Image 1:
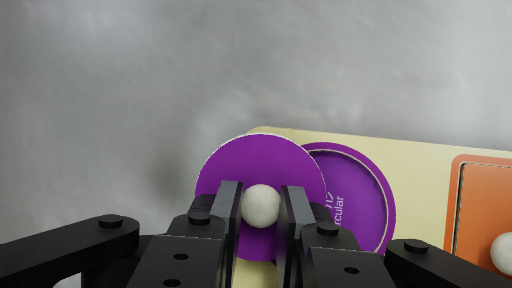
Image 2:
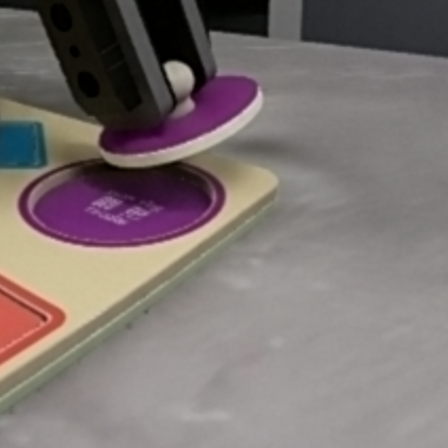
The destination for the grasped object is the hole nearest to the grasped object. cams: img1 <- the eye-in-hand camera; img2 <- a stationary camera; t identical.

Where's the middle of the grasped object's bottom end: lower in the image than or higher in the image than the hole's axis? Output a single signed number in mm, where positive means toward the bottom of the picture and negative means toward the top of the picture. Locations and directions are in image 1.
-5.8
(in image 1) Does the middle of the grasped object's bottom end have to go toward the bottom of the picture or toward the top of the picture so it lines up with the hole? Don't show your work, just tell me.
Down
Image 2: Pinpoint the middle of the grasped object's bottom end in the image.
(181, 123)
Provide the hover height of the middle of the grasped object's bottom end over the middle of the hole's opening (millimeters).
13.0 mm
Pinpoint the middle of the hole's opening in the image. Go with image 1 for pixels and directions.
(322, 212)
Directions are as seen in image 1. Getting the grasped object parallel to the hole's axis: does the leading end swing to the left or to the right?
Right
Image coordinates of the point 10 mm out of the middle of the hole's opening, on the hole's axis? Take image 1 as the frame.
(320, 214)
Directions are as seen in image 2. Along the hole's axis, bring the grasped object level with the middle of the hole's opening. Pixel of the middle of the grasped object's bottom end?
(182, 170)
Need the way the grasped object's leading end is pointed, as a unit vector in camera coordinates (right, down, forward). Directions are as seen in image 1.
[0.00, -0.16, 0.99]
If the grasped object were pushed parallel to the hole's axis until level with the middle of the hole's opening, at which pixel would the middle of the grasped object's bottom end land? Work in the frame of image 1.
(267, 195)
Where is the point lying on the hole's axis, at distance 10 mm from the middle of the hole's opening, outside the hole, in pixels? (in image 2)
(118, 155)
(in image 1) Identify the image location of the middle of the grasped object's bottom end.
(260, 196)
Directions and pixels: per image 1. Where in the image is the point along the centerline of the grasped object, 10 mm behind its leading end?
(260, 205)
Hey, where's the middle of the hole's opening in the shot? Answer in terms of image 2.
(121, 194)
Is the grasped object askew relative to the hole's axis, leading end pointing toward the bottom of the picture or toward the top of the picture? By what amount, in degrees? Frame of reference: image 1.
Up, 15°
